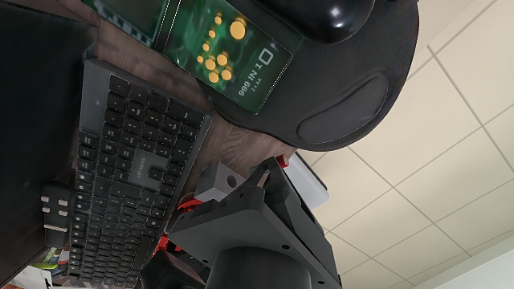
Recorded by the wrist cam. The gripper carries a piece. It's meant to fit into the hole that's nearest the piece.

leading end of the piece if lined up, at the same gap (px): [246, 174]
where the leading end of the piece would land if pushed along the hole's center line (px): [236, 180]
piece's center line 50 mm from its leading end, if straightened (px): [285, 155]
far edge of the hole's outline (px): [235, 179]
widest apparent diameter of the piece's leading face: 12 px
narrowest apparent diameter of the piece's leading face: 6 px
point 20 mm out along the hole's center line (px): [244, 175]
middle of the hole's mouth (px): [232, 181]
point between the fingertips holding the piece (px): [272, 164]
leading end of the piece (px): [250, 173]
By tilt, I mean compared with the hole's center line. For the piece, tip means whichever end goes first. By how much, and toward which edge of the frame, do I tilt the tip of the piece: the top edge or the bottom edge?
5° toward the bottom edge
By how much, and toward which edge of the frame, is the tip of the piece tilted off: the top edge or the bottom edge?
5° toward the top edge
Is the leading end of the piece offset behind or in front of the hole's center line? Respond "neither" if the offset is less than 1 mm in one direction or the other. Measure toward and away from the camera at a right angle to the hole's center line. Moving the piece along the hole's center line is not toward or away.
behind
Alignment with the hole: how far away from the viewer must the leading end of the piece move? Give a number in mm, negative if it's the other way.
-8
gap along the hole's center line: 23 mm
